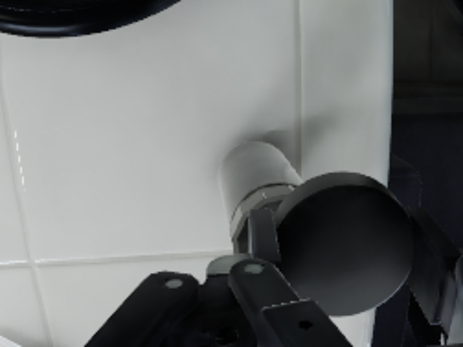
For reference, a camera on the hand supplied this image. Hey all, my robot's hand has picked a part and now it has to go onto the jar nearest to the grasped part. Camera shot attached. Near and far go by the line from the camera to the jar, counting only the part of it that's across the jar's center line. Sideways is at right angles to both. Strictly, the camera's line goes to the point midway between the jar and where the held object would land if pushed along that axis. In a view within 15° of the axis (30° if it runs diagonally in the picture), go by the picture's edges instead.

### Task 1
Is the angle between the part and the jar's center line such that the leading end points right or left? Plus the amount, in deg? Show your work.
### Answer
Leading end at [338, 237]
10 mm back along its center line: [343, 252]
If it were straight, that would be at [347, 250]
The difference has a component of 3.7 px left
At about 3.26 px/mm, that's 3.7 / 3.26 = 1.1 mm
Its tail end leans asin(1.1 / 10) = 6° that way, so its leading end points right
Final answer: right, 6°
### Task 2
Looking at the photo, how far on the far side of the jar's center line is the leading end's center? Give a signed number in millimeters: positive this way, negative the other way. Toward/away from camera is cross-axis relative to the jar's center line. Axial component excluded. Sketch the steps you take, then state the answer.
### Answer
Leading end at [338, 237], jar at [283, 243]
Gap along the axis ≈ 28.5 mm
Pushed straight on, it lands at [317, 207]
Its miss has a component of 15.4 px closer to the camera
Scale that way ≈ 2.4 px/mm
Offset = 15.4 / 2.4 = 6.4 mm
Final answer: -6.4
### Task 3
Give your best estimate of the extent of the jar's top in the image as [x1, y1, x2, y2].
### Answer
[231, 193, 333, 288]
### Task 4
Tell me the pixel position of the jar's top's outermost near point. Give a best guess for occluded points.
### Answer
[259, 200]
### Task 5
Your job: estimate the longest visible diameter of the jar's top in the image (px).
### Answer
104 px
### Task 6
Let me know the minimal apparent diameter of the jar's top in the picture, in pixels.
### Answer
92 px
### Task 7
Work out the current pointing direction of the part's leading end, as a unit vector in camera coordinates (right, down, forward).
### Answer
[0.04, -0.44, 0.90]
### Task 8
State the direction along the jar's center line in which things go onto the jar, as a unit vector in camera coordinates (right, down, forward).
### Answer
[-0.06, -0.39, 0.92]
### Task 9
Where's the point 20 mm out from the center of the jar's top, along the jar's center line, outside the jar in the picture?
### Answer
[294, 267]
